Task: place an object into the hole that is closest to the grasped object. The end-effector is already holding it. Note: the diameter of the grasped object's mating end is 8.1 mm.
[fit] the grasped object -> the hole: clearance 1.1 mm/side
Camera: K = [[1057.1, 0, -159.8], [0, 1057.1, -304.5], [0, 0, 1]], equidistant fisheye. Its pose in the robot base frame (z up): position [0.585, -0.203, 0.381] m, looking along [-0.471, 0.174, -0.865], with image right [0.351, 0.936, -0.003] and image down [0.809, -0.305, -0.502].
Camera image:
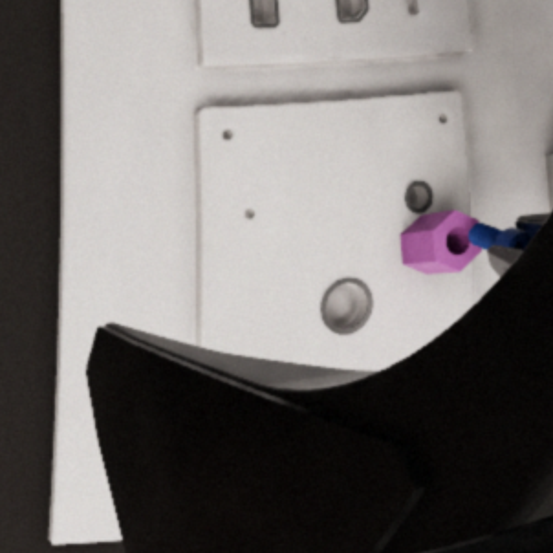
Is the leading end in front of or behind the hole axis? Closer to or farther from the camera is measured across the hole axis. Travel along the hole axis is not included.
Behind

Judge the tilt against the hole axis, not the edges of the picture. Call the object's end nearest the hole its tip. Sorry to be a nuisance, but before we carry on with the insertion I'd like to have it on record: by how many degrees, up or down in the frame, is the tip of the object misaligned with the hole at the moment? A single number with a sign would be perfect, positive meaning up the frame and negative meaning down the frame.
+16°

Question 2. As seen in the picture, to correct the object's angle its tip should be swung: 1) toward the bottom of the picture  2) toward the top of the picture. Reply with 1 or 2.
1

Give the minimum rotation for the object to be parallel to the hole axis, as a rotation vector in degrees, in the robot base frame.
[-7, -15, 0]

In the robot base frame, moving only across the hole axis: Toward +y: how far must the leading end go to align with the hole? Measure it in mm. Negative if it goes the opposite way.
-6.5

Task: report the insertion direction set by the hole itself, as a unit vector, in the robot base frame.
[0.00, 0.00, -1.00]

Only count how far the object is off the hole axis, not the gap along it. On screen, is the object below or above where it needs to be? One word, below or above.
above

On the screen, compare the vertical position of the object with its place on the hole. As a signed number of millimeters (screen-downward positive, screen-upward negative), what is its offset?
-1.7 mm
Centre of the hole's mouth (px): (458, 240)
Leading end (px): (477, 233)
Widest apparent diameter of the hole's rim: 29 px
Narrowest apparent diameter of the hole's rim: 24 px
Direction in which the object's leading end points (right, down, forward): [0.02, 0.24, 0.97]
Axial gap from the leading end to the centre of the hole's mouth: 2.7 mm
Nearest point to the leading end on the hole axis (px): (462, 240)
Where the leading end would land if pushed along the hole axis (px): (473, 234)
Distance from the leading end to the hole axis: 6.6 mm
